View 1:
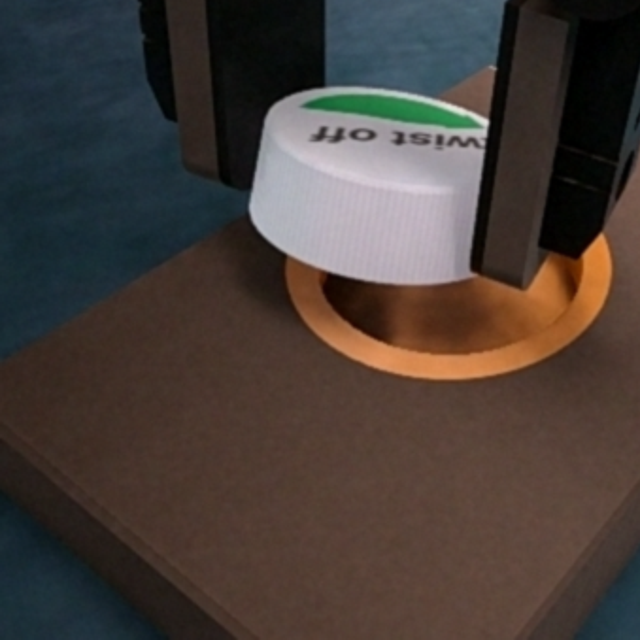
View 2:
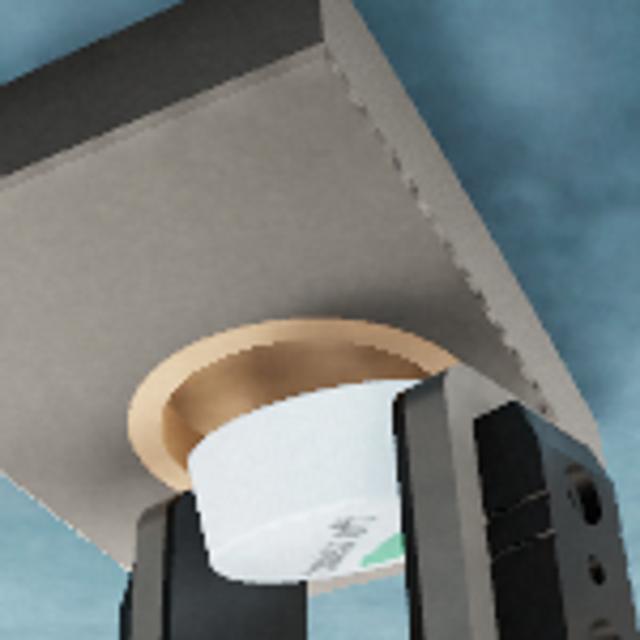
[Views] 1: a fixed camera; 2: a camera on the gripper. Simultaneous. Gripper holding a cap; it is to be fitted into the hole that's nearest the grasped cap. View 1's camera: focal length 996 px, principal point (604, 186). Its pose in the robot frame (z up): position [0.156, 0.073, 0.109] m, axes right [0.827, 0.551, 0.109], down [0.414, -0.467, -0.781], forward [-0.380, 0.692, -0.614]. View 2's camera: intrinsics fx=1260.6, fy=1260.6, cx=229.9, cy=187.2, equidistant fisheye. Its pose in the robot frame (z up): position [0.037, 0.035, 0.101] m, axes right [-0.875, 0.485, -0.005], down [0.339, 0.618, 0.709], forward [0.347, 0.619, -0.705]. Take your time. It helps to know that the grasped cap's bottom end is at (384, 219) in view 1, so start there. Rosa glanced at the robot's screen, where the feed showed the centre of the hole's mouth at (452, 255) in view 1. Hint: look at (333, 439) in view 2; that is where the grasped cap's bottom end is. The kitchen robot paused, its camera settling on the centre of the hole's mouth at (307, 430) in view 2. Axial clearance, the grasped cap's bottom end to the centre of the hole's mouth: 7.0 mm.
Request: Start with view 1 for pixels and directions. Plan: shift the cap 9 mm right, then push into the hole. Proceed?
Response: Not yet. Swing the cap's back end 10° left and 14° towards the camera, pivoting on its leading end. Then make that move, and guide it straight in.
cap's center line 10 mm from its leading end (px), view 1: (396, 149)
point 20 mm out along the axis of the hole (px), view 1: (455, 135)
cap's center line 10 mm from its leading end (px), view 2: (351, 523)
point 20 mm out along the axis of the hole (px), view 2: (312, 576)
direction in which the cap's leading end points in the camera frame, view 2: [-0.17, -0.85, 0.50]
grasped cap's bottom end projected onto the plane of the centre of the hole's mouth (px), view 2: (330, 388)
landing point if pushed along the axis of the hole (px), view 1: (385, 259)
